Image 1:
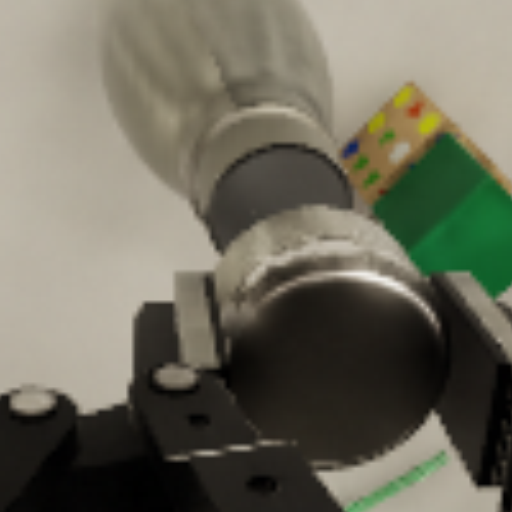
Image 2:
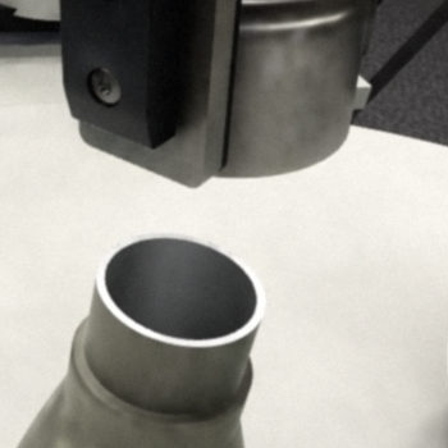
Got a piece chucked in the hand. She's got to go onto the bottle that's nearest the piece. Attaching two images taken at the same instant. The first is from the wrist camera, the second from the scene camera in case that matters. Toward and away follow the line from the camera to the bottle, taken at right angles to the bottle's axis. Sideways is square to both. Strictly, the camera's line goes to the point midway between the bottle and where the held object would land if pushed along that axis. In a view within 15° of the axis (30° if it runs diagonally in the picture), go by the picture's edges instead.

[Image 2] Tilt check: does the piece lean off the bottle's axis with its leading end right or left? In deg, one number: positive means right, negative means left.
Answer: 9.0
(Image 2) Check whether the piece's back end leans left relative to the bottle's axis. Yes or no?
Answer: yes
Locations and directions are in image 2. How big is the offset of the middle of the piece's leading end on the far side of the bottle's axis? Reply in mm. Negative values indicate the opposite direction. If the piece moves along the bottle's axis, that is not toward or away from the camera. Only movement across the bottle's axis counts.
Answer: -3
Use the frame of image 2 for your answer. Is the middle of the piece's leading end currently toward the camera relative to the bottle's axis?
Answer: yes
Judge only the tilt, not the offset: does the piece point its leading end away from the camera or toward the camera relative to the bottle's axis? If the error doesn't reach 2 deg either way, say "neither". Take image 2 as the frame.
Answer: neither
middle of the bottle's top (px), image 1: (280, 212)
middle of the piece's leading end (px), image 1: (309, 308)
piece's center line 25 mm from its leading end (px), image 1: (337, 370)
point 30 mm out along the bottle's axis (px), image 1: (313, 282)
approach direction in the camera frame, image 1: [-0.12, -0.50, 0.86]
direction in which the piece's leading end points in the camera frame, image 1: [-0.06, -0.37, 0.93]
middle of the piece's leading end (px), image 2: (225, 122)
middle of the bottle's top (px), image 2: (181, 285)
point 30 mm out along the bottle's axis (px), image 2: (216, 149)
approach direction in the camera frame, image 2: [-0.19, 0.79, 0.58]
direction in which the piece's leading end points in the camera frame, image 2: [-0.04, 0.82, 0.57]
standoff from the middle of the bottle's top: 37 mm
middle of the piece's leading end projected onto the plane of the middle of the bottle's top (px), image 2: (181, 294)
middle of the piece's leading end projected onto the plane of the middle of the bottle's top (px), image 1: (270, 219)
